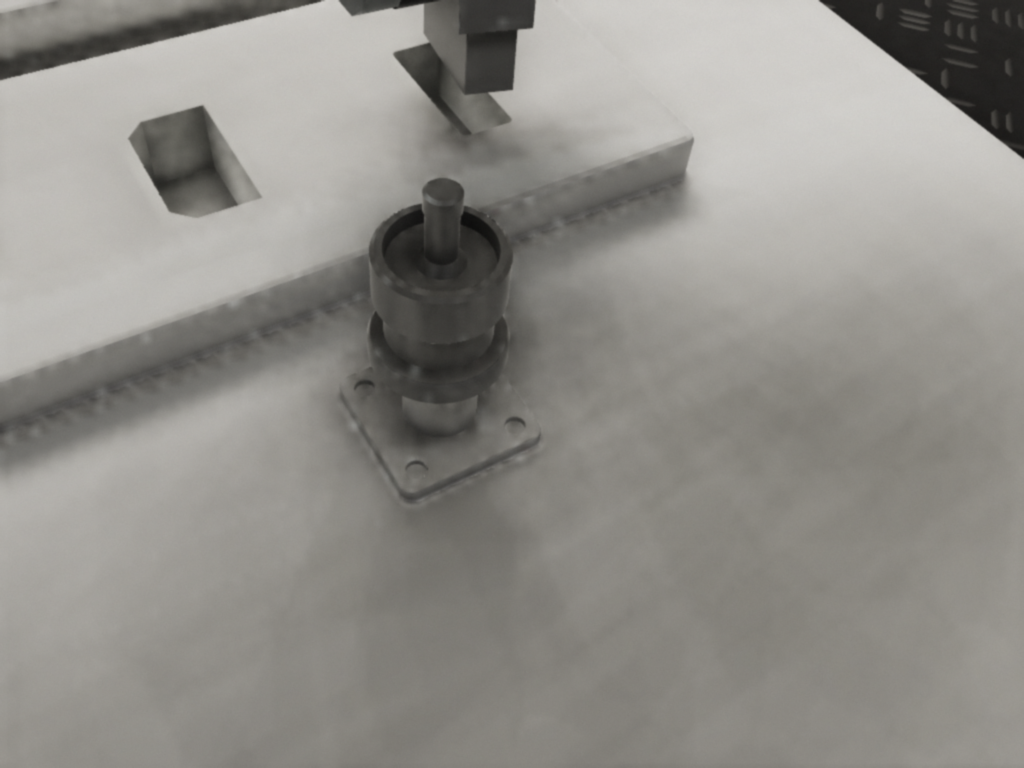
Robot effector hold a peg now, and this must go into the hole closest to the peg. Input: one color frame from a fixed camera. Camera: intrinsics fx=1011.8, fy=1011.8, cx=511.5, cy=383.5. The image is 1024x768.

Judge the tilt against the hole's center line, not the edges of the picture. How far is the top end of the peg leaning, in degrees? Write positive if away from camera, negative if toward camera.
+9°
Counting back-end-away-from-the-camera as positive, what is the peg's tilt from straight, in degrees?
9 degrees
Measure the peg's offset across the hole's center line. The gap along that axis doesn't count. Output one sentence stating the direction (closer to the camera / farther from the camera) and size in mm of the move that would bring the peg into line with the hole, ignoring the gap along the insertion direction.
Move it 4.0 mm farther from the camera.
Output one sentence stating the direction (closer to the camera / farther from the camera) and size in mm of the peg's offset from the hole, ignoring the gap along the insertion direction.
The peg is 4.0 mm closer to the camera.
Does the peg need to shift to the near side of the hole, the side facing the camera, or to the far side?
far
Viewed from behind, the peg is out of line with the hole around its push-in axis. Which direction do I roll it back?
Counterclockwise
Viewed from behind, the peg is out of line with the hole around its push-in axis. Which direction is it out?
Clockwise
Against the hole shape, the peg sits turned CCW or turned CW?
CW
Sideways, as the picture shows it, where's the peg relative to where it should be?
Too far right
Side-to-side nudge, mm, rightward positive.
-1.9 mm
